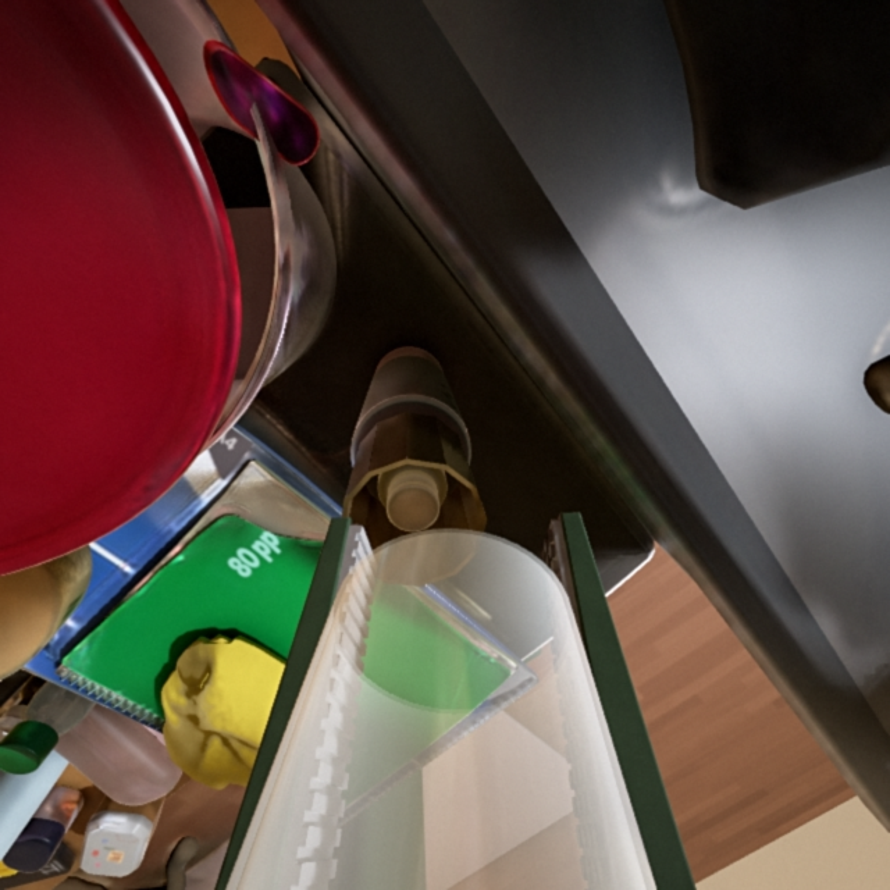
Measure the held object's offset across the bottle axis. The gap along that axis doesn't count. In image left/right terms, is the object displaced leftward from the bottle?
No

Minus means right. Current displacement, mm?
-6.6 mm

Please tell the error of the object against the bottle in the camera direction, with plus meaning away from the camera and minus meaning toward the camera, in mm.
+0.7 mm

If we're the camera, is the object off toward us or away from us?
away from us

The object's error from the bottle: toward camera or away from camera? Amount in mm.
Away from camera, 0.7 mm.

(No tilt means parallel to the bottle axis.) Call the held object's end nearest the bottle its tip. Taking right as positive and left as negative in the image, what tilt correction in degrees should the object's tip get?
-7°

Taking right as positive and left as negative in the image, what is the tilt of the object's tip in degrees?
7°

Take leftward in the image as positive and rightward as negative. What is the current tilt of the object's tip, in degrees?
-7°
